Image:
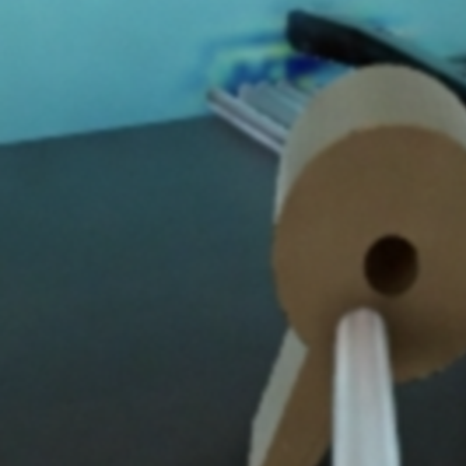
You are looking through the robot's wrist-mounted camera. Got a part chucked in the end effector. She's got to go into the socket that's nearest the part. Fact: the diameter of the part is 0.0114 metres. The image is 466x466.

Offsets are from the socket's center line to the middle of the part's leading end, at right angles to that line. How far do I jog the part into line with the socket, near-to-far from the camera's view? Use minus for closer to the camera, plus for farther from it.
-12 mm
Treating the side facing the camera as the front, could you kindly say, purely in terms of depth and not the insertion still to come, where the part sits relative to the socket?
Behind it
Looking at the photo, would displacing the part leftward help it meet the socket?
No
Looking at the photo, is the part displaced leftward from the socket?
Yes
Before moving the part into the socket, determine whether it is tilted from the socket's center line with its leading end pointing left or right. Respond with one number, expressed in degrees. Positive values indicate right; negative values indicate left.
0
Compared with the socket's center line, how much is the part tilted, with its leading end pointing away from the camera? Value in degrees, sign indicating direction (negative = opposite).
+7
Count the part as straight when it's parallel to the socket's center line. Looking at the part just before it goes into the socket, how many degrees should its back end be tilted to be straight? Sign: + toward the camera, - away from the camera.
-7°
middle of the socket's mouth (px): [391, 266]
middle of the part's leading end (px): [361, 335]
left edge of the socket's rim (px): [363, 269]
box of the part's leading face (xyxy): [336, 307, 386, 361]
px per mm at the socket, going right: 4.6
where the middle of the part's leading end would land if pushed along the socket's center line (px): [361, 328]
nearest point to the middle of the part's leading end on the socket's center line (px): [392, 272]
